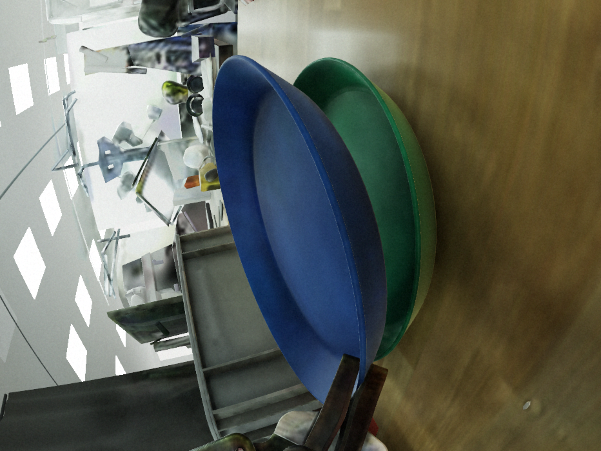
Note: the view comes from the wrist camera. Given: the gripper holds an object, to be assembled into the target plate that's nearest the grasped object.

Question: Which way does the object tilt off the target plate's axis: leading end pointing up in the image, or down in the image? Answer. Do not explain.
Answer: up
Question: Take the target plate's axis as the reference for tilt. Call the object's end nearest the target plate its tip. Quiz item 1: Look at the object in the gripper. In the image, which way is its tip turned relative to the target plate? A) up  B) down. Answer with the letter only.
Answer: A
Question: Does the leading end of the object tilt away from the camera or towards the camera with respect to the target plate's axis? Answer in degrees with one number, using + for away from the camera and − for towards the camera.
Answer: 1
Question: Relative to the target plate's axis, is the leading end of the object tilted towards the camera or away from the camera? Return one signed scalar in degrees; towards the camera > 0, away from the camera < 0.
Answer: -1
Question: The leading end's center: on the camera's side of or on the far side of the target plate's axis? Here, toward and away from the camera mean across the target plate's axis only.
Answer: camera's side
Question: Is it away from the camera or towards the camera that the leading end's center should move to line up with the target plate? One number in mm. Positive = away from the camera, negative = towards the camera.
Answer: 20.5
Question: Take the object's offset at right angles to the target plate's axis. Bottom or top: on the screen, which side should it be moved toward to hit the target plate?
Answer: top
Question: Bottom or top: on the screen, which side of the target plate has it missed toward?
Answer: bottom
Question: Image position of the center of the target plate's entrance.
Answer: (322, 213)
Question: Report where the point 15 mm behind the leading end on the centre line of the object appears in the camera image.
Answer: (277, 237)
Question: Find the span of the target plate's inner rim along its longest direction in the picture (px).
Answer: 302
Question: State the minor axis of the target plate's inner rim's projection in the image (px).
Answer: 129
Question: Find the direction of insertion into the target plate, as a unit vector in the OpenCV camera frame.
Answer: [0.93, -0.19, 0.33]
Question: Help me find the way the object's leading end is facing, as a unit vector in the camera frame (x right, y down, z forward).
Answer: [0.89, -0.32, 0.33]
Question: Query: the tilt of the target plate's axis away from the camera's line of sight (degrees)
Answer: 68
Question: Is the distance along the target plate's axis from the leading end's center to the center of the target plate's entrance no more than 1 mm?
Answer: no
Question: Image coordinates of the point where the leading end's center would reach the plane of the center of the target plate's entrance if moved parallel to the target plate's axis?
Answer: (338, 223)
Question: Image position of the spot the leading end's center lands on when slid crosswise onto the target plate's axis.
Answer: (290, 219)
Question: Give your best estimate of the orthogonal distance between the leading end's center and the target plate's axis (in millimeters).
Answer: 21.7
